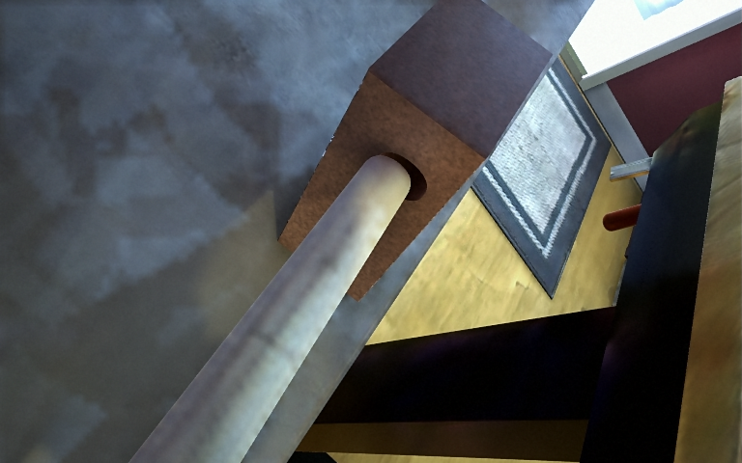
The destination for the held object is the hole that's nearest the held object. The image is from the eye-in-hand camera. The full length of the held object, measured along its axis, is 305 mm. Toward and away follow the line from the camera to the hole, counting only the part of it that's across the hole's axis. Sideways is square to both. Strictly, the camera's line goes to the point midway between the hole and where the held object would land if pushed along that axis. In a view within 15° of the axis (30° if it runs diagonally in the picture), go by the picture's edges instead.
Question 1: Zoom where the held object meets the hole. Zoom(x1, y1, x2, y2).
zoom(270, 90, 460, 280)
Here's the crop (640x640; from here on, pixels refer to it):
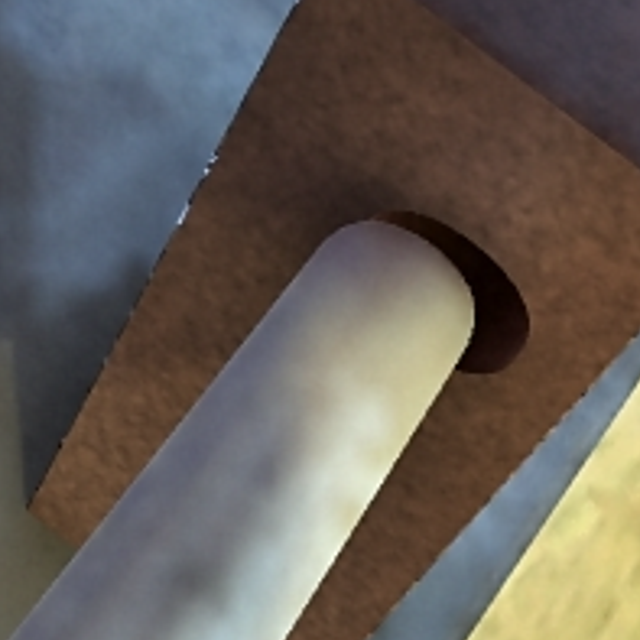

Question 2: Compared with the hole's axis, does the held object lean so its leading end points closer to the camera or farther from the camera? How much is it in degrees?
9° farther

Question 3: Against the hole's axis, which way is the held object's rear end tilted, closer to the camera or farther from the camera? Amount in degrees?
9° closer

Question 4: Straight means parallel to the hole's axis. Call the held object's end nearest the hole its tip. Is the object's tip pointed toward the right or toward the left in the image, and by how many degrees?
Toward the left, 3°

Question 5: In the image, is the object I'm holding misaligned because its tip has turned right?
No

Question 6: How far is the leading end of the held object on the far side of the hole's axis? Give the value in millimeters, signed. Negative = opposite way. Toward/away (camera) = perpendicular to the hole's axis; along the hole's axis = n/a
-1.5

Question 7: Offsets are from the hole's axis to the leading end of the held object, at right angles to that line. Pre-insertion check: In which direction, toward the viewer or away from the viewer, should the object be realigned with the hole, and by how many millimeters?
Away from the viewer, 1.5 mm
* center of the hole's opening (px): (439, 294)
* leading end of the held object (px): (410, 271)
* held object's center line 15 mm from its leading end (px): (322, 398)
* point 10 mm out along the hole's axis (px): (368, 385)
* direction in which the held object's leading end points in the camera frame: [0.37, -0.57, 0.73]
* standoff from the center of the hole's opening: 1.4 mm
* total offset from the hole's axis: 2.8 mm
